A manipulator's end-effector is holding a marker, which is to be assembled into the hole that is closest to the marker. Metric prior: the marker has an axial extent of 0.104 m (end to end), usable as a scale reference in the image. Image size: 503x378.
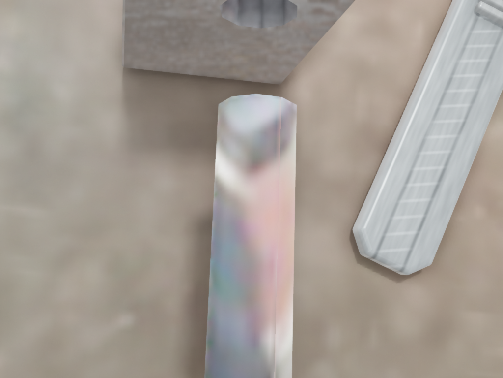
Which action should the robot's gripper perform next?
Swing the marker's rear end 5° away from the viewer, pivoting on its leading end. Move the marker 3 mm away from the viewer. Then slide it straight in.
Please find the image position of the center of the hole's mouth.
[258, 11]
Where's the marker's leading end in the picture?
[257, 108]
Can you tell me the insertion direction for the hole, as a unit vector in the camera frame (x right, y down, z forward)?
[0.03, -0.99, 0.14]
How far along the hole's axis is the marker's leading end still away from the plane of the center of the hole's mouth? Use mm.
20 mm
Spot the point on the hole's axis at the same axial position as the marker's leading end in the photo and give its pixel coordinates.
[255, 113]
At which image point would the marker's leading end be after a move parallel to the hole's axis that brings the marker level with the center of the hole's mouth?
[261, 3]
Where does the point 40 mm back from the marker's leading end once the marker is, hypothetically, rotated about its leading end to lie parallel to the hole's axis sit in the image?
[250, 338]
